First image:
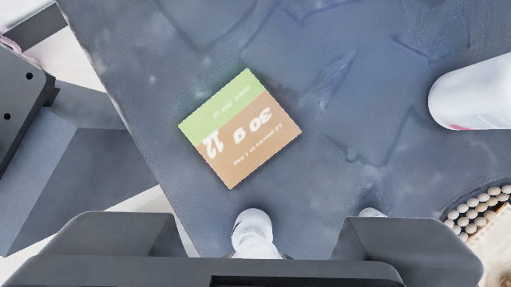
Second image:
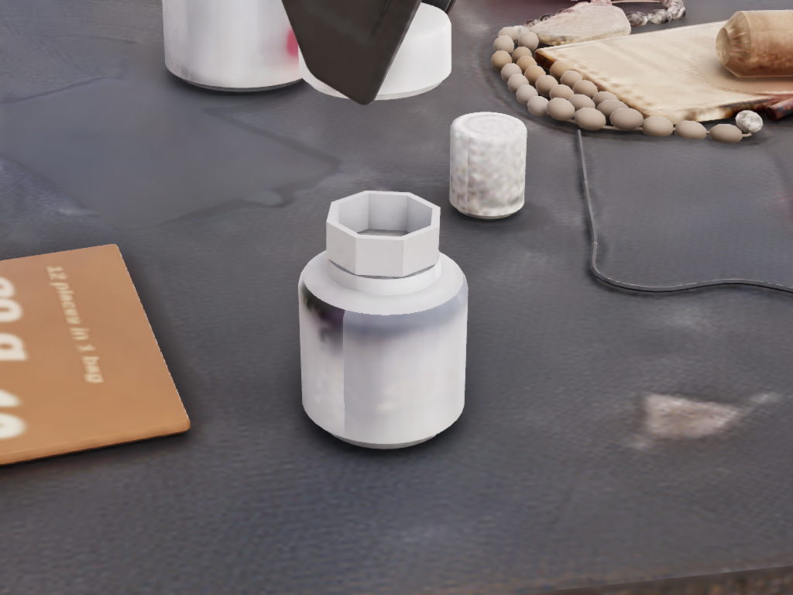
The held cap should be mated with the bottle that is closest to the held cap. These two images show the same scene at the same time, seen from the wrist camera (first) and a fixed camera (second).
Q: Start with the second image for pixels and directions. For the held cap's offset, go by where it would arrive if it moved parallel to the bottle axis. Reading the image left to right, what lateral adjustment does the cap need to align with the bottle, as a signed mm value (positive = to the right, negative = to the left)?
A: +2 mm

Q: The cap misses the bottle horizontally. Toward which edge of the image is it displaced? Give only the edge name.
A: left

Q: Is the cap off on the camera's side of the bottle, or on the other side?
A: the other side

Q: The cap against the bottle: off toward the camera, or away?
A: away

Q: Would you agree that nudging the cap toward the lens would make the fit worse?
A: No

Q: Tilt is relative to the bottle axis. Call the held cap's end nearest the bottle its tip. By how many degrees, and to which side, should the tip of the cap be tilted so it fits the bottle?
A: 2° to the left

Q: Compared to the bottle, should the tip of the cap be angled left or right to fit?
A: Left.

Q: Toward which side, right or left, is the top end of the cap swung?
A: left
